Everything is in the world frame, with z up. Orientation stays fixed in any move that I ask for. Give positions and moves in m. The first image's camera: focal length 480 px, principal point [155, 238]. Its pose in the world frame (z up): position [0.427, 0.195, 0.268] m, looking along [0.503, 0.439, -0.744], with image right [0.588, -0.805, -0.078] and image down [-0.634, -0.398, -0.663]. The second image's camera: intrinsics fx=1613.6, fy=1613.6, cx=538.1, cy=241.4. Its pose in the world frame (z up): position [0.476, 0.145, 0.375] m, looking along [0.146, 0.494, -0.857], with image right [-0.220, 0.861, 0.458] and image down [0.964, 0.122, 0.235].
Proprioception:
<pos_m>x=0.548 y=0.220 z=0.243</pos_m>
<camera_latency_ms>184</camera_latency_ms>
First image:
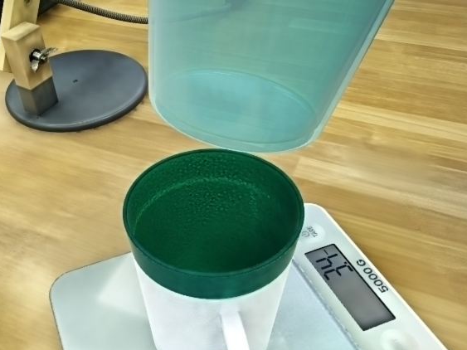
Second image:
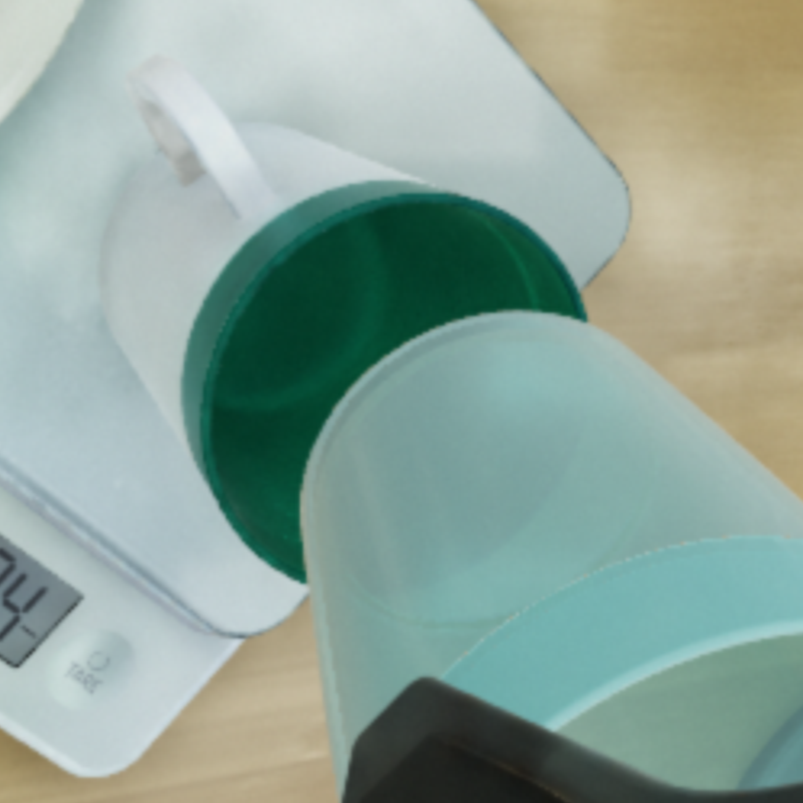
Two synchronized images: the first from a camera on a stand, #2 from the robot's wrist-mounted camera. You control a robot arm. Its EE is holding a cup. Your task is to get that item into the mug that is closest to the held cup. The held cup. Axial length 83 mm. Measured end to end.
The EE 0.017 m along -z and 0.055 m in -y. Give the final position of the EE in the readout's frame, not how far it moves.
x=0.548 y=0.165 z=0.226

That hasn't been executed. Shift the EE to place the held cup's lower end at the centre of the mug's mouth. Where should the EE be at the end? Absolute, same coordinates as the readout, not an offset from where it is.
x=0.553 y=0.231 z=0.191
